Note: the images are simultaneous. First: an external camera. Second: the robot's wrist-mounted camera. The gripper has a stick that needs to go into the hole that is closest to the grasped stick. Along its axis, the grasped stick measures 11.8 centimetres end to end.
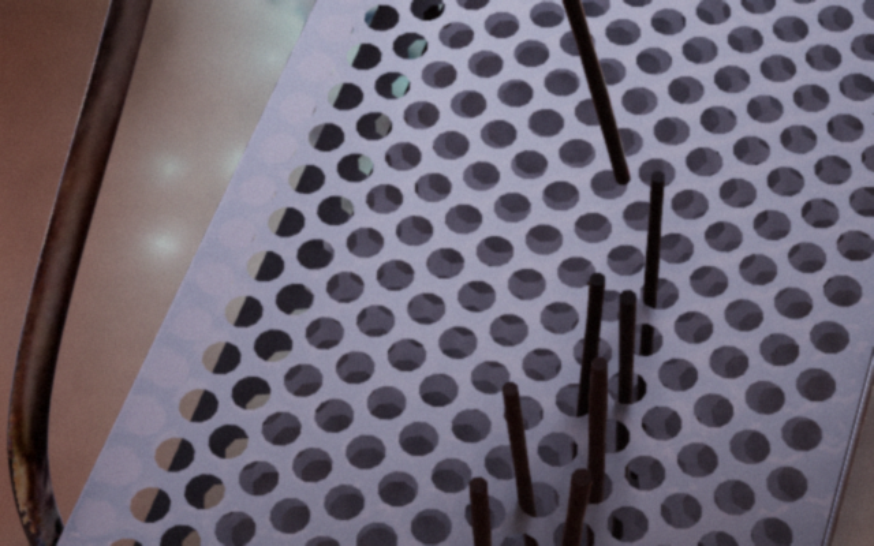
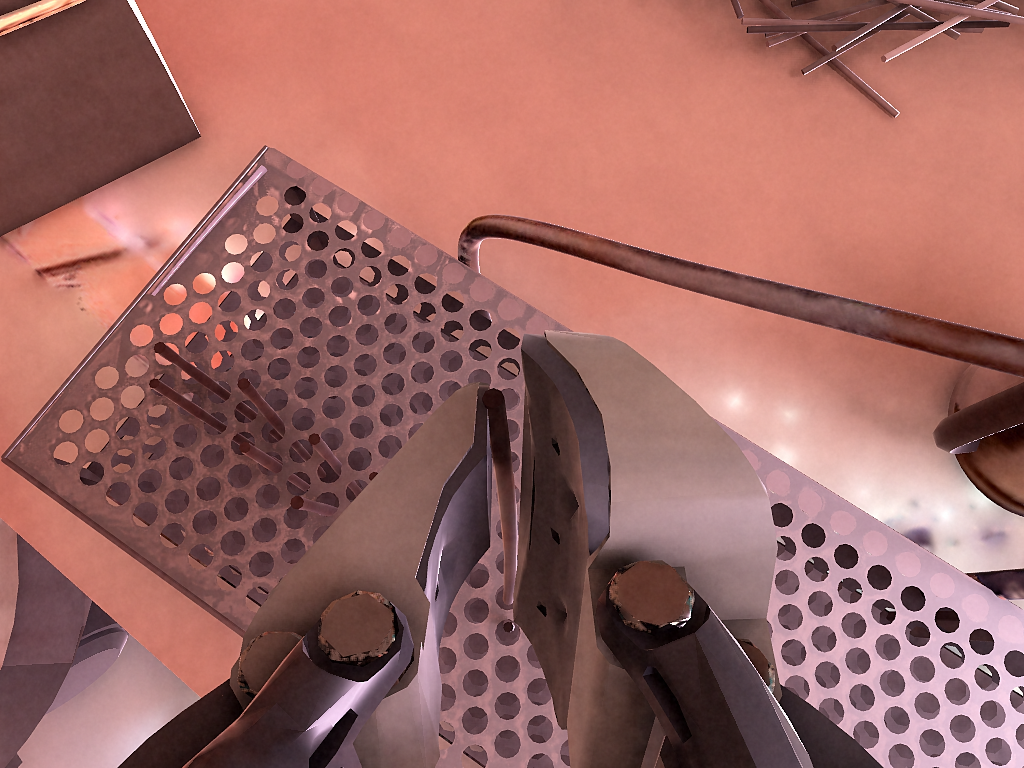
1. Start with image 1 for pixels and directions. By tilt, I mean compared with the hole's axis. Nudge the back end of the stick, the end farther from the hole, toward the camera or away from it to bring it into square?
Away from it

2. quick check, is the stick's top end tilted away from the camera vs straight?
no

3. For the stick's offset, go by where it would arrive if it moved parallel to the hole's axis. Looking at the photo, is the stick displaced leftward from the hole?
No

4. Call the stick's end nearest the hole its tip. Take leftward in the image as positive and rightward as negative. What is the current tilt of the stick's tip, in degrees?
-11°
